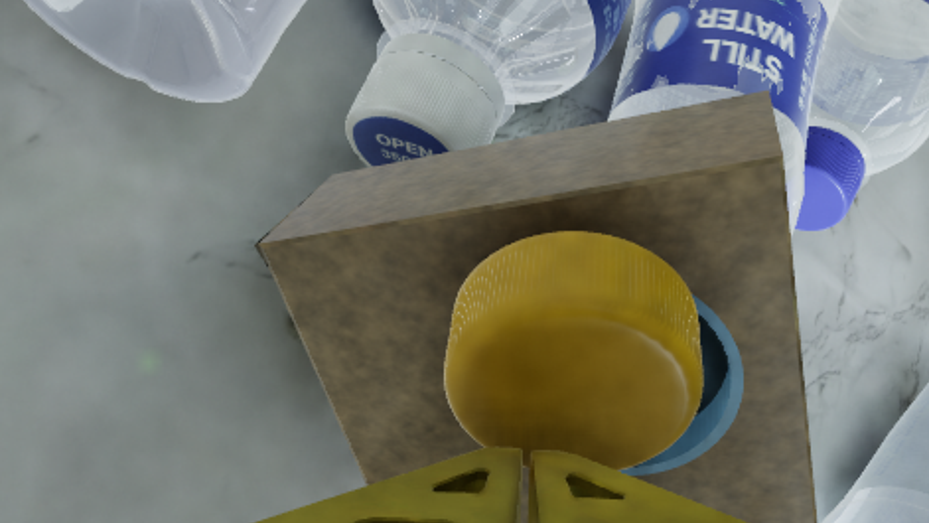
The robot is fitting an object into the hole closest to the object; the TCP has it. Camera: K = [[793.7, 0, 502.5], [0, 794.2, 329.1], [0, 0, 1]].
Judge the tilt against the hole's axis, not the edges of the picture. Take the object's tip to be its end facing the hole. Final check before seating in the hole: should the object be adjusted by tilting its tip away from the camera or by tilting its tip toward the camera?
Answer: It should be adjusted by tilting its tip 8.9° away from the camera.
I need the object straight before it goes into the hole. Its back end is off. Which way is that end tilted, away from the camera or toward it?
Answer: Away from the camera.
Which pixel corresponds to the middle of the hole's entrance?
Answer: (612, 380)
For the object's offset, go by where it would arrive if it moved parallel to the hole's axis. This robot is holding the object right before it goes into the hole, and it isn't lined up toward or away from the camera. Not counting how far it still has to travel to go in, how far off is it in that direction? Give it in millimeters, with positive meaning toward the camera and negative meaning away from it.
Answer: +14 mm
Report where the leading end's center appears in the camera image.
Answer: (573, 330)
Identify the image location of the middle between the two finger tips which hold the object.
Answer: (527, 466)
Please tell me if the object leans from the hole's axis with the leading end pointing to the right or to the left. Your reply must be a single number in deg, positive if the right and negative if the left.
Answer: -8.0
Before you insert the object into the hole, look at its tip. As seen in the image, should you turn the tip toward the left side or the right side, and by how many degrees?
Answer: The right side, 8.0 degrees
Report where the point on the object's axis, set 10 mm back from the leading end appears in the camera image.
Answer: (571, 388)
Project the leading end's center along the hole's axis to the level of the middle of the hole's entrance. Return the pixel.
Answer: (584, 290)
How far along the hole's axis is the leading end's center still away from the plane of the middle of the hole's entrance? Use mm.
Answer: 10 mm
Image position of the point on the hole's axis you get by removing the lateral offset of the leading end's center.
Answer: (605, 424)
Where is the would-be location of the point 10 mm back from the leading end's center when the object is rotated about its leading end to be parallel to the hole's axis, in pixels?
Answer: (561, 376)
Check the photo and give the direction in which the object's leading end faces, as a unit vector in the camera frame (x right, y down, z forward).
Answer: [0.09, -0.67, 0.74]
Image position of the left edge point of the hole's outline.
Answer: (502, 356)
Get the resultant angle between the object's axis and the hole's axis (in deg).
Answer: 12.0°
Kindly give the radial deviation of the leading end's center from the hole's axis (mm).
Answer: 15 mm
